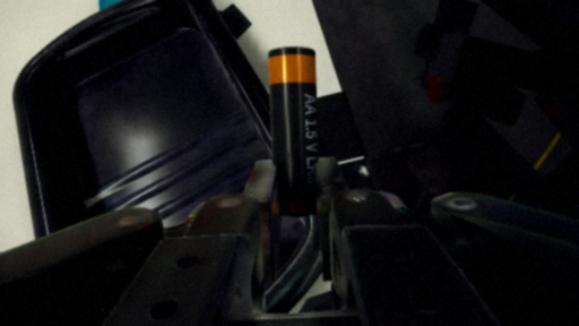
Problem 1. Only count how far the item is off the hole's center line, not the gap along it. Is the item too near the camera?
No

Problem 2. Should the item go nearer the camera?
Yes

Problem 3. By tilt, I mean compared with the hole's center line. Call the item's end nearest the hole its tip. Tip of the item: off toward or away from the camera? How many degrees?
Toward, 2°

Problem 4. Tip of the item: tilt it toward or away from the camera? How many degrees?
Away, 2°

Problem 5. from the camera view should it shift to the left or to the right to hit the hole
to the right

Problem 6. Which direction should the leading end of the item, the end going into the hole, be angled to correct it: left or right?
right

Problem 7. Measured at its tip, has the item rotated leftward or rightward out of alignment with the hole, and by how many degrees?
Leftward, 16°

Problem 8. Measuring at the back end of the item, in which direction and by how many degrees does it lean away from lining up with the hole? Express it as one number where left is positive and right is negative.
-16°
